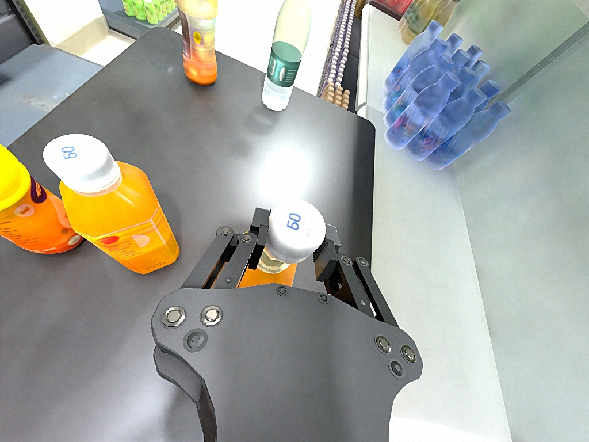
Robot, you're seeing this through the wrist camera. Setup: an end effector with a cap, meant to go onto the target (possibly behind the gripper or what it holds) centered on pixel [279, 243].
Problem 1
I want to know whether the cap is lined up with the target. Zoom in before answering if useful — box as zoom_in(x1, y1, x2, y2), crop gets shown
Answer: zoom_in(230, 180, 330, 280)
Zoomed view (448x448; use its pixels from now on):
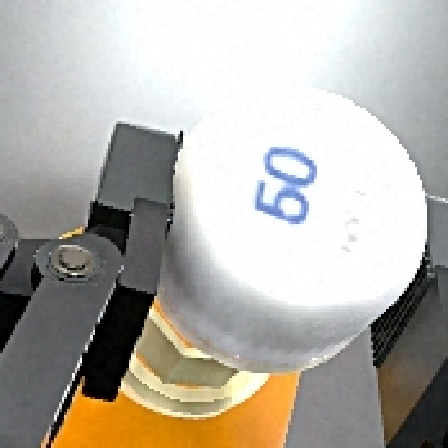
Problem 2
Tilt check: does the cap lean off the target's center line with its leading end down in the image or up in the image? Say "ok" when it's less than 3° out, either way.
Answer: ok
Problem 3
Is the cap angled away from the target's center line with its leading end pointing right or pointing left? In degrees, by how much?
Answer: right, 0.6°
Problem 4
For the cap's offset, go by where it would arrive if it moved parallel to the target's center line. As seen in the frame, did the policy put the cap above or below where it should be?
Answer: Below
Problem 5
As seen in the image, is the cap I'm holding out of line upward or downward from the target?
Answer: downward
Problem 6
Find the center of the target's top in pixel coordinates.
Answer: [220, 284]
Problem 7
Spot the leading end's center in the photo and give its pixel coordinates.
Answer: [262, 259]
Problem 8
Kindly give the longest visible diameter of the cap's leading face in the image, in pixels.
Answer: 237 px
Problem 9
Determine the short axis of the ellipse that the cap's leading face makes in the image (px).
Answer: 210 px
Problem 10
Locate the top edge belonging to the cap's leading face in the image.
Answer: [263, 155]
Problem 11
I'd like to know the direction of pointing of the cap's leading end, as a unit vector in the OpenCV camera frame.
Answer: [-0.30, 0.44, 0.85]
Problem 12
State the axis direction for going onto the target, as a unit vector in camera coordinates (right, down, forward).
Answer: [-0.30, 0.42, 0.86]
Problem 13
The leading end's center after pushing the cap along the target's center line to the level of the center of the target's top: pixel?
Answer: [216, 317]
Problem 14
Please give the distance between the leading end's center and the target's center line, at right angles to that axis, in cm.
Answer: 0.55 cm
